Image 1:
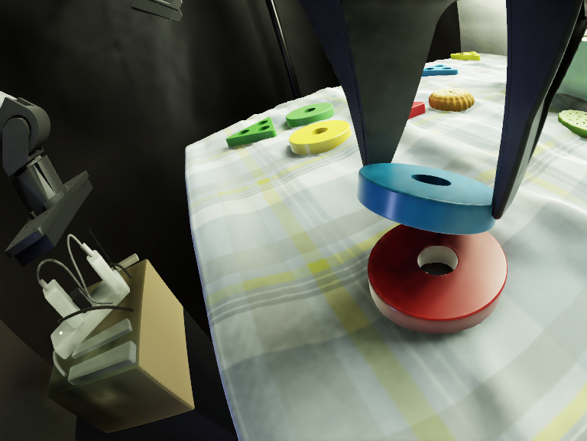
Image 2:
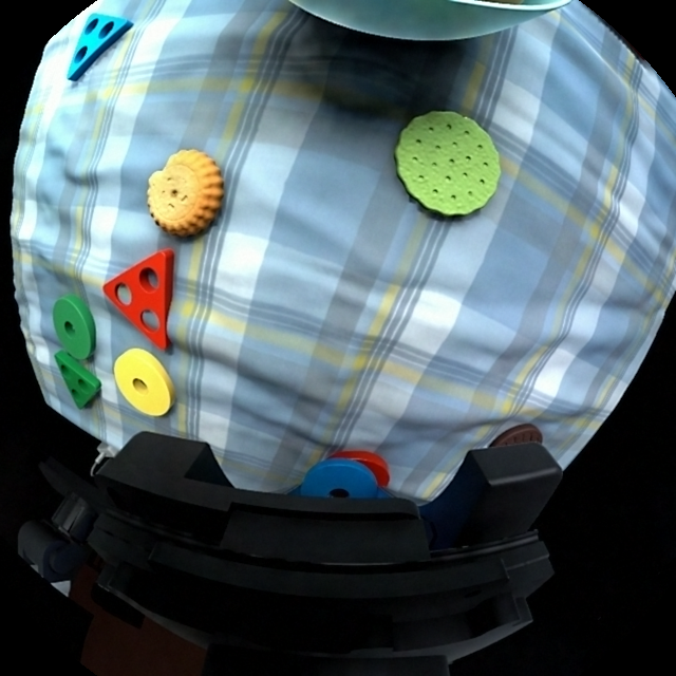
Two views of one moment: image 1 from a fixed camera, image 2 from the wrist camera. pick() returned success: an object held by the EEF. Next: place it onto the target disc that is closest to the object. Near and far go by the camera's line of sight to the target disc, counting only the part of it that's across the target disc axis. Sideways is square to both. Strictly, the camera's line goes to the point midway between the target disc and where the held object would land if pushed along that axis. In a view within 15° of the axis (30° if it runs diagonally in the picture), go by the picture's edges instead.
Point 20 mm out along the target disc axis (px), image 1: (439, 205)
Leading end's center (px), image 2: (339, 490)
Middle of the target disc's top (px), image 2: (354, 481)
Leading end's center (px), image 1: (426, 204)
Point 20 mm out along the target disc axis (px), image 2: (354, 507)
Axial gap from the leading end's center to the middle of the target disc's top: 12 mm

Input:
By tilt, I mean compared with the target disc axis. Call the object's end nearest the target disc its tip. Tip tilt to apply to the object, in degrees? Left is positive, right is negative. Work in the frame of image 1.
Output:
-12°

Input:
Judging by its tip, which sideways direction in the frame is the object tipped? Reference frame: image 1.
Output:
Left
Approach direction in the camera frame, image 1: [0.28, 0.79, 0.54]

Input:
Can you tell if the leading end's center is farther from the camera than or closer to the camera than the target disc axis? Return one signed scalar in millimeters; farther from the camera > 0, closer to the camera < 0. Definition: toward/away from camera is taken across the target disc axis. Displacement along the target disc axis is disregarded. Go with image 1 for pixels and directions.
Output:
11
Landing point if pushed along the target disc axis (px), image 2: (340, 473)

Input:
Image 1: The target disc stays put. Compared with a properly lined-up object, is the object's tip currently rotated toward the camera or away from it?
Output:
The tip is rotated 18° toward the camera.

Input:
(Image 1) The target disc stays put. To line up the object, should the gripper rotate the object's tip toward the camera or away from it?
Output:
Rotate the tip 18° away from the camera.
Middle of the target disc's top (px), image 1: (437, 259)
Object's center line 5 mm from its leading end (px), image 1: (429, 189)
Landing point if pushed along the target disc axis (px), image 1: (427, 235)
